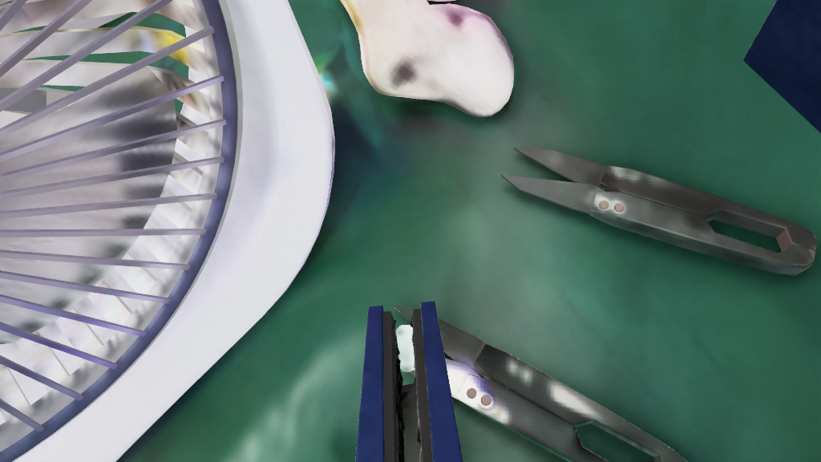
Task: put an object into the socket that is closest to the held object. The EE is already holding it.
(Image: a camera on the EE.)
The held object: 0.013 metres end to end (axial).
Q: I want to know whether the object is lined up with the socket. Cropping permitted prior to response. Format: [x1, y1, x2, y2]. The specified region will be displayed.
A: [330, 300, 450, 420]
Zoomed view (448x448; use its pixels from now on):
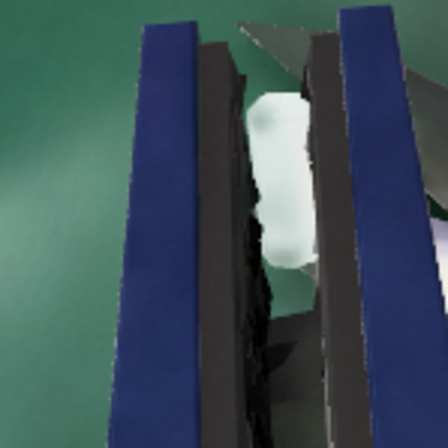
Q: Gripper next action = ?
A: Swing the object's rear end 7° left and 13° towards the camera, pivoting on its leading end. Shift the object 5 mm left and 2 mm towards the camera. Then push it straight in.
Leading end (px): [298, 261]
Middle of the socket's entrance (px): [258, 364]
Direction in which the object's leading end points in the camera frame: [0.09, 0.96, 0.27]
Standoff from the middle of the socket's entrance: 7 mm
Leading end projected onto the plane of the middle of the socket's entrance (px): [315, 329]
